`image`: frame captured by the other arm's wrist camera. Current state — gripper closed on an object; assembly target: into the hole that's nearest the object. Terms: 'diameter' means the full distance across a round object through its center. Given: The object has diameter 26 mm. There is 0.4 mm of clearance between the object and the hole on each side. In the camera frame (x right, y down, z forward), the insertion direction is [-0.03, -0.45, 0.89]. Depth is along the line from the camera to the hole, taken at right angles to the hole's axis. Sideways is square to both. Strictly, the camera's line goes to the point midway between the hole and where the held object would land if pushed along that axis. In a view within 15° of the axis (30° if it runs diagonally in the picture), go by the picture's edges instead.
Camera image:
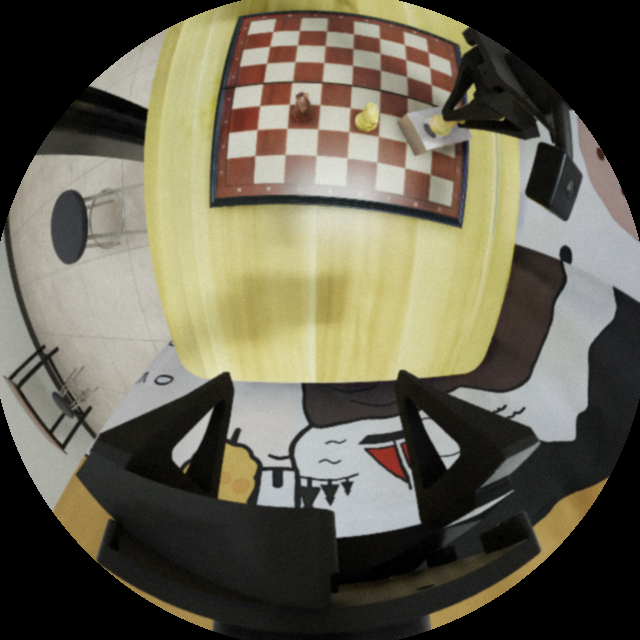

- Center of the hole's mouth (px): (434, 128)
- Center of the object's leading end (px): (437, 126)
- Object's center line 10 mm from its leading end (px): (443, 123)
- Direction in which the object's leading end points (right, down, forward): [-0.23, -0.30, 0.92]
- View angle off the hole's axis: 36 deg
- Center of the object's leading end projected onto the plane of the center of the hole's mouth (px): (434, 128)
